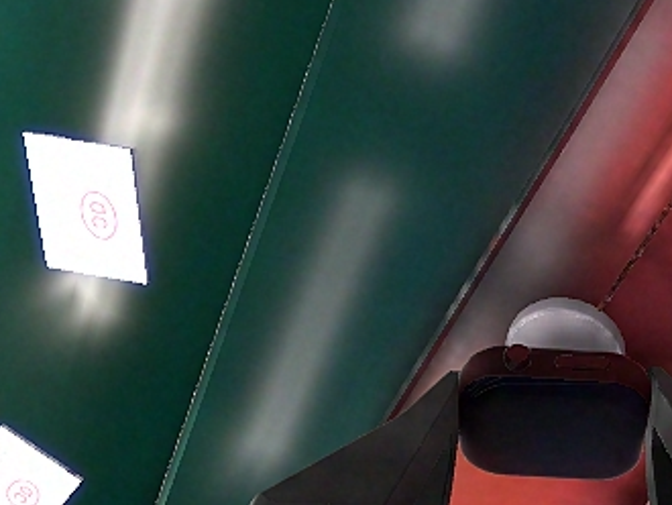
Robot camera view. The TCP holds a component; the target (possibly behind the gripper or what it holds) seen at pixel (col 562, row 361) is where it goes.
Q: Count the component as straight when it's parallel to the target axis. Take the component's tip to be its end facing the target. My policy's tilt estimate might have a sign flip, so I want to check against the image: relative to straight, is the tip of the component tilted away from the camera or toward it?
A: The tip is tilted toward the camera.
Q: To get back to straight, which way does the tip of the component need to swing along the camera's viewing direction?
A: Away from the camera
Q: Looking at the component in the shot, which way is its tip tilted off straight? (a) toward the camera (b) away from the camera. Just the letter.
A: a
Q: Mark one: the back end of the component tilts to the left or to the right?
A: right
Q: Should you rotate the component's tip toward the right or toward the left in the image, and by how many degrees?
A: Toward the right, 9°
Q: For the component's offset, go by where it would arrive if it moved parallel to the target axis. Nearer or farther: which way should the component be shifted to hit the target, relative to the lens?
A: Nearer
